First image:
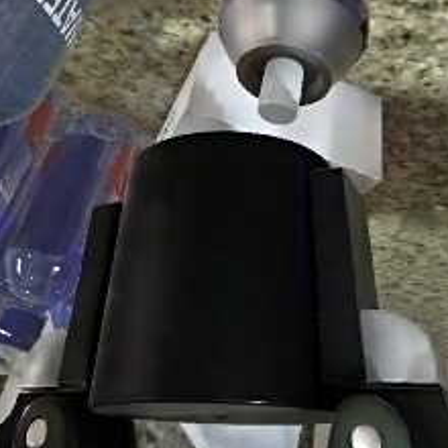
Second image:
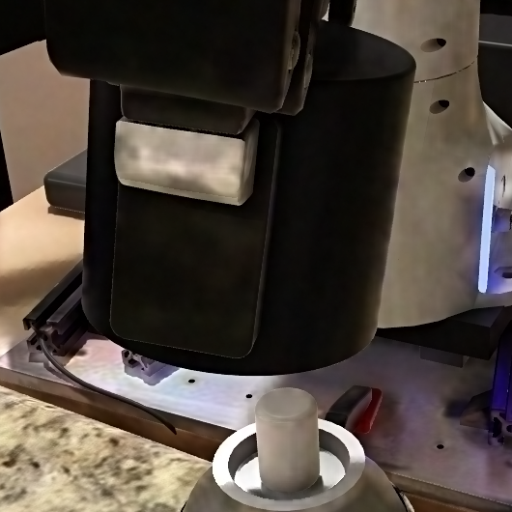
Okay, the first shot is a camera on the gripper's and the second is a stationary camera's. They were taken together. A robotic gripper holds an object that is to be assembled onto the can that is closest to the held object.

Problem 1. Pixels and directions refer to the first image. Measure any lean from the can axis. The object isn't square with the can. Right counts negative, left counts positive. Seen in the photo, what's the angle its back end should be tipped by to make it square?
9.7°
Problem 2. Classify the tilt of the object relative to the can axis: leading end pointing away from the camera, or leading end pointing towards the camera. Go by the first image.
towards
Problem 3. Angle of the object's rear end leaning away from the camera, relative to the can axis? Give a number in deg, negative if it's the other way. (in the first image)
3.9
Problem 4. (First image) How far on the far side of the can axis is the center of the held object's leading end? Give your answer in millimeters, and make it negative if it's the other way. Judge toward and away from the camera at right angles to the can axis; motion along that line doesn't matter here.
-3.8
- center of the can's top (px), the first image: (276,115)
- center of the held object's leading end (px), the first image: (231,178)
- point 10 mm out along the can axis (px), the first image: (271,145)
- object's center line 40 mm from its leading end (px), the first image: (223,370)
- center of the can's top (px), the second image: (285,402)
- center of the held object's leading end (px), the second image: (232,307)
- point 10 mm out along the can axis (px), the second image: (283,358)
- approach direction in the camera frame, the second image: [0.01, 0.86, 0.51]
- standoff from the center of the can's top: 24.1 mm
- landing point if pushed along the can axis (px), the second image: (241,418)
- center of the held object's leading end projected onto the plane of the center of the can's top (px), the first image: (248,101)
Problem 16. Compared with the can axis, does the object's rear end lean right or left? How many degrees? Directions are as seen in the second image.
right, 9.2°
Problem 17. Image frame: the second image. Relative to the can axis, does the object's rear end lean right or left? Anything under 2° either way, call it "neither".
right
